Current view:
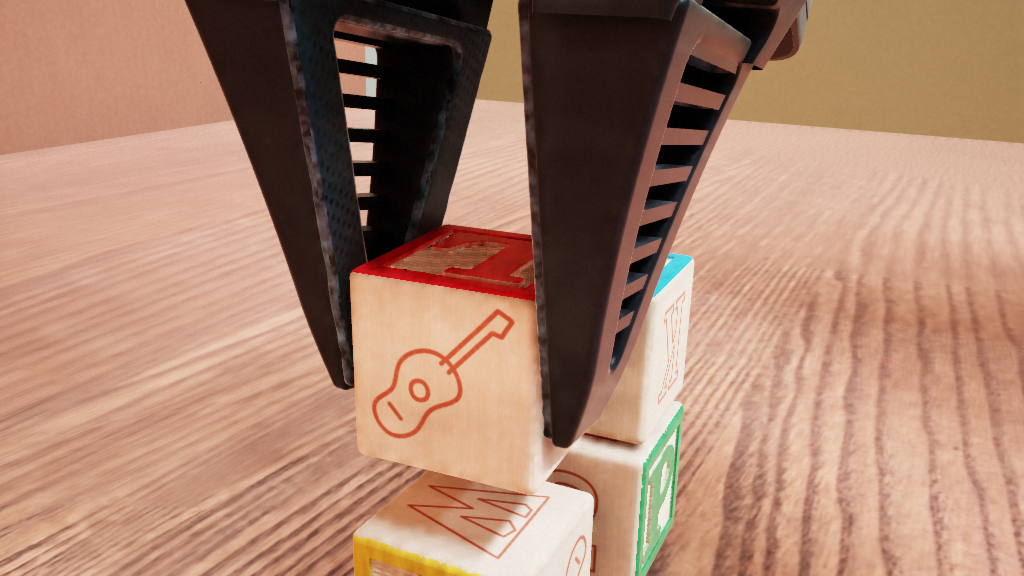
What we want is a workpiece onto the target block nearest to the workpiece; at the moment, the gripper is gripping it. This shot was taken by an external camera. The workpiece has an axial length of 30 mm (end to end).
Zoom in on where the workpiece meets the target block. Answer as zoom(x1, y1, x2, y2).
zoom(330, 146, 760, 576)
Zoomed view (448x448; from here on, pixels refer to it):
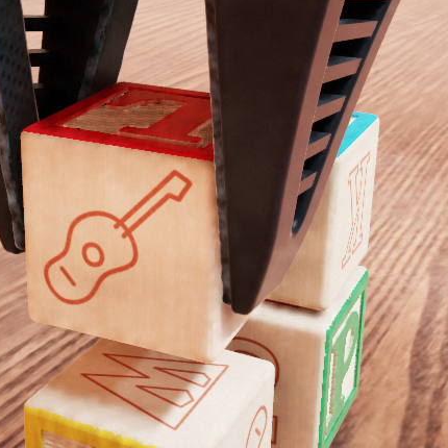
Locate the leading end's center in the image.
x=161, y=299
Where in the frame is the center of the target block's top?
x=154, y=379
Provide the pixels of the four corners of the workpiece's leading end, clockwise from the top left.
x=24, y=322, x=120, y=245, x=284, y=278, x=213, y=369
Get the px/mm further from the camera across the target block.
3.4
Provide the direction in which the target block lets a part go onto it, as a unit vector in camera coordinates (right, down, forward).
[-0.02, 0.95, 0.31]
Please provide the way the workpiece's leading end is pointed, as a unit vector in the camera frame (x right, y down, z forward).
[-0.01, 0.95, 0.32]
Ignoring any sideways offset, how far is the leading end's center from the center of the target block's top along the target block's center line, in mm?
13.2 mm
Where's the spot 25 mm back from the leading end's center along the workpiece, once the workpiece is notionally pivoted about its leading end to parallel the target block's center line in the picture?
x=163, y=145
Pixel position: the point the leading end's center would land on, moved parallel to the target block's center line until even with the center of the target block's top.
x=159, y=375
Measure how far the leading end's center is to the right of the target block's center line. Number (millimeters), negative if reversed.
0.9
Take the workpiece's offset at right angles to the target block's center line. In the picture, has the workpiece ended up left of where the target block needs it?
No
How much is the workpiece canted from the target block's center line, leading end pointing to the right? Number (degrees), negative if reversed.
1
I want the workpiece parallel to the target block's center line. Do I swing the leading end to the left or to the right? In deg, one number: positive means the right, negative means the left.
-1
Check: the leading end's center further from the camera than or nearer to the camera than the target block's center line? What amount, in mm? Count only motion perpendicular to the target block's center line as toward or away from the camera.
further, 1.3 mm
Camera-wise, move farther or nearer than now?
Nearer
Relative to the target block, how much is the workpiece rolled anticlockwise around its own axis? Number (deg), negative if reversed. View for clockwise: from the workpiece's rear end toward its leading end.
3
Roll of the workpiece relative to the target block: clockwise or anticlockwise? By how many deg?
anticlockwise, 3°
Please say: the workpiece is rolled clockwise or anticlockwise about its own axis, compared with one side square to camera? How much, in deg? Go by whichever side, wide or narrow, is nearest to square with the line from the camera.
clockwise, 25°
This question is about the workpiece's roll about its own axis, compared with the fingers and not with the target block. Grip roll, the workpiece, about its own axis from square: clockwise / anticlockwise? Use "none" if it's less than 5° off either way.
none
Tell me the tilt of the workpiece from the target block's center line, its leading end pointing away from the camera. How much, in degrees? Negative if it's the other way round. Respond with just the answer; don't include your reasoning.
1
